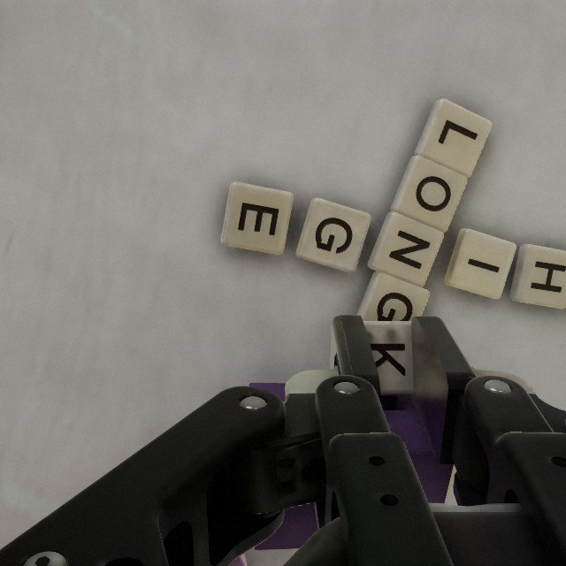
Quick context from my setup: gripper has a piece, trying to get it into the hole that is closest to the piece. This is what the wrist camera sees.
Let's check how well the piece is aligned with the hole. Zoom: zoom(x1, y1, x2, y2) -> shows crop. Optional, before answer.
zoom(260, 240, 490, 470)
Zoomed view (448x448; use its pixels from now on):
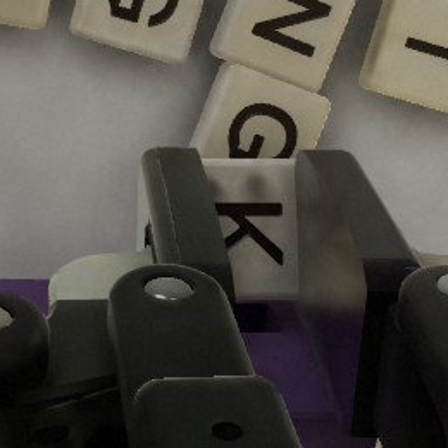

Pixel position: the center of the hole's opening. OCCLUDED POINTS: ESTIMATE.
[201, 317]

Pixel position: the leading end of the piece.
[239, 300]

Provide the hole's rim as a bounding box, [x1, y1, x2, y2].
[117, 302, 287, 332]

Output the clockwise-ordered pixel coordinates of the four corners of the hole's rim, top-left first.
[117, 302], [267, 303], [287, 332], [130, 331]

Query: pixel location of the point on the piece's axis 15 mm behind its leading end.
[237, 190]

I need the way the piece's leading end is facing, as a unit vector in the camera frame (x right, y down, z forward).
[0.00, 0.99, -0.15]

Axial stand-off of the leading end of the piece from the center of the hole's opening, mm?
3 mm

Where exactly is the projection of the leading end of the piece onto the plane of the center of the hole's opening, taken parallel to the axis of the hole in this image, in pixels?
[235, 322]

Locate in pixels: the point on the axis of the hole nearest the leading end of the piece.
[205, 295]

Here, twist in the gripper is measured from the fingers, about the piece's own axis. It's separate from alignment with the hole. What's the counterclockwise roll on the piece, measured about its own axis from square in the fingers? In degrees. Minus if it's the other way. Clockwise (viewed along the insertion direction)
-2

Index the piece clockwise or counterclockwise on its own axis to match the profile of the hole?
Counterclockwise

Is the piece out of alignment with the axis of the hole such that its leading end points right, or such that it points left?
Right

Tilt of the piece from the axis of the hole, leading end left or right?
Right

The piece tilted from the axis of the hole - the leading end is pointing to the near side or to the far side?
Near side

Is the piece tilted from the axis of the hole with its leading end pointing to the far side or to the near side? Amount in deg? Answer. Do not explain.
Near side, 26°

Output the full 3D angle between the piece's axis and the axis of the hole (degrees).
29°
